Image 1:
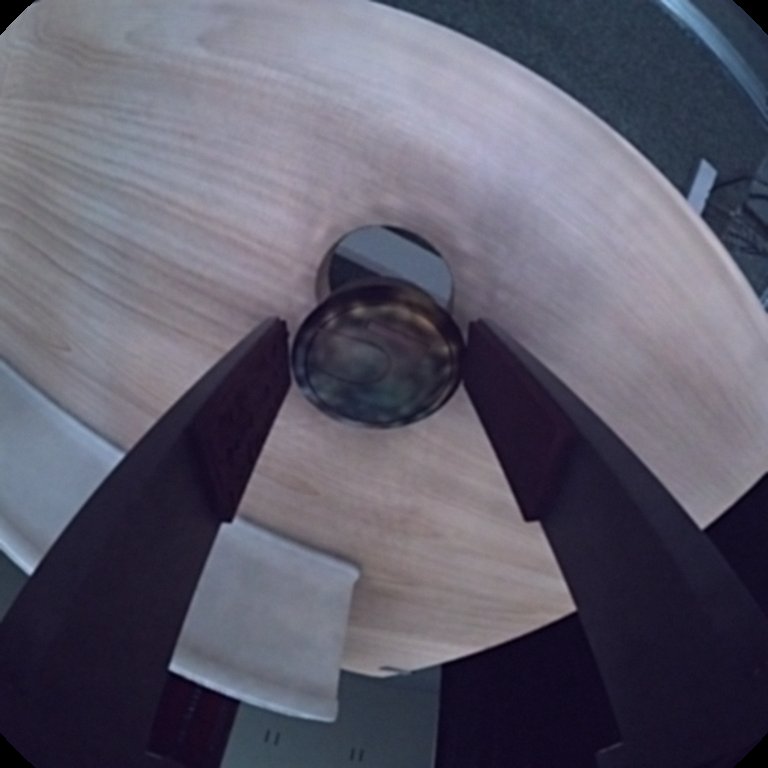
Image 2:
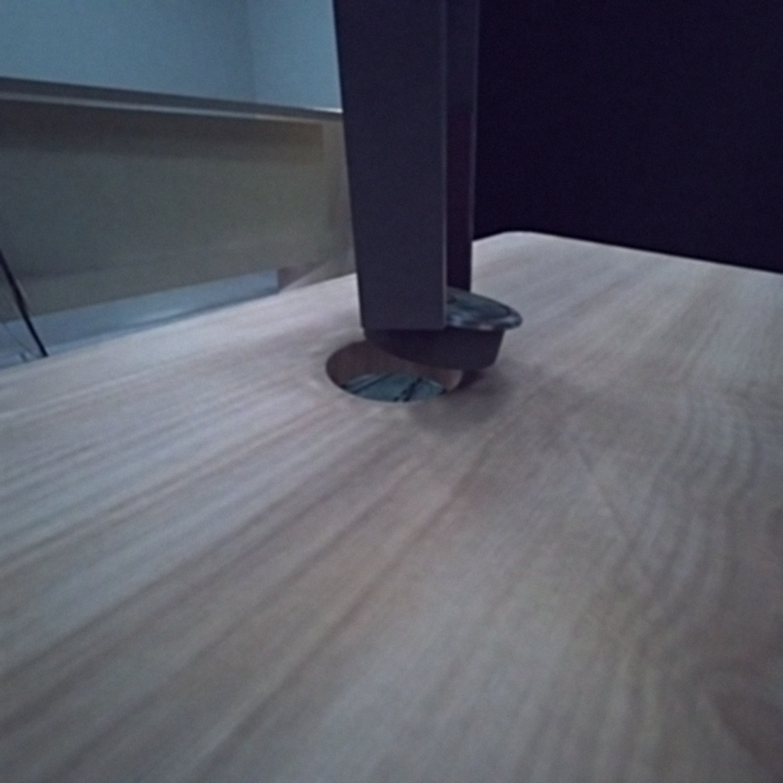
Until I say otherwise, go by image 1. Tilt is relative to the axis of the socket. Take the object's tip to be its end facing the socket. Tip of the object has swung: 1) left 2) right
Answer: 1
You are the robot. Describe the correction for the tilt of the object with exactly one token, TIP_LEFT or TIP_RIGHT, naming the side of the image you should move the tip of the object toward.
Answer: TIP_RIGHT
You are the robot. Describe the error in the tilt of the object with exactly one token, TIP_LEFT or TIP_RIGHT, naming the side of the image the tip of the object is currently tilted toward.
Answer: TIP_LEFT
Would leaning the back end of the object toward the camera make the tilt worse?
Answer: No
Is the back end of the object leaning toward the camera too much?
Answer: No
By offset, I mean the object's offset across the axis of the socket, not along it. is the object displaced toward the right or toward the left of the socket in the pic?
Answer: toward the right
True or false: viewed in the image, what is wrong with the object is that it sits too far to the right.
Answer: True
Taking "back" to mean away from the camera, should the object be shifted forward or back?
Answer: forward
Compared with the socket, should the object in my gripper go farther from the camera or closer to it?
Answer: It should go closer to the camera.
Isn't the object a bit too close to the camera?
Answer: No
